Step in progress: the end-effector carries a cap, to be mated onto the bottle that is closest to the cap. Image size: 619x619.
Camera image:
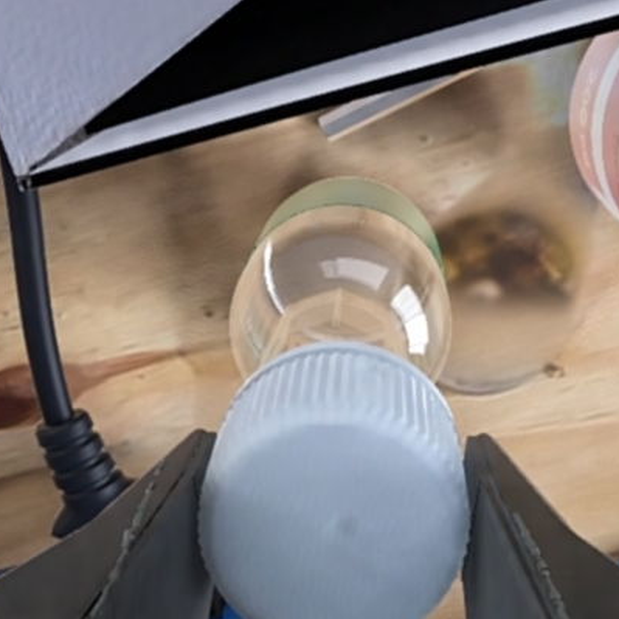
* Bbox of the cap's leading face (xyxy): [218, 340, 458, 563]
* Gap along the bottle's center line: 38.6 mm
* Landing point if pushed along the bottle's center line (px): (346, 362)
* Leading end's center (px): (339, 454)
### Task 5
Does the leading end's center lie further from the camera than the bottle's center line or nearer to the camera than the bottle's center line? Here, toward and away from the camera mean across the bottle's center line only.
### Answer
Nearer
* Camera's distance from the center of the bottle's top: 19.2 cm
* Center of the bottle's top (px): (330, 396)
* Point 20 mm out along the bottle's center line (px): (325, 441)
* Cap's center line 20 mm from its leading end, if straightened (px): (333, 522)
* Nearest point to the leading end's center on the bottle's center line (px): (320, 494)
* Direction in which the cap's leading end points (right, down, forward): [0.00, -0.26, 0.96]
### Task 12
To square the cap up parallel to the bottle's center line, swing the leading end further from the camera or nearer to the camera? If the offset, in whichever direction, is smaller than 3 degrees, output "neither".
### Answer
neither
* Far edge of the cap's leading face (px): (328, 562)
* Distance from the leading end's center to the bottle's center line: 6.3 mm
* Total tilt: 0 degrees
